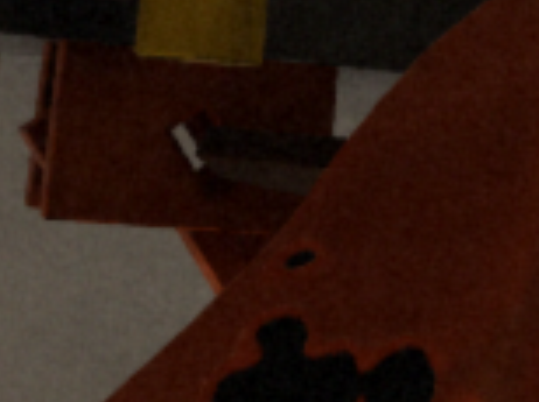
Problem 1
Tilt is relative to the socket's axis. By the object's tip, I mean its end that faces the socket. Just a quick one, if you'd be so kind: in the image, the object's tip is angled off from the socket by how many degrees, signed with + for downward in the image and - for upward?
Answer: -4°

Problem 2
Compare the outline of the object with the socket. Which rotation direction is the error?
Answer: Counterclockwise

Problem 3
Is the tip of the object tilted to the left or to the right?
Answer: The tip is tilted to the left.
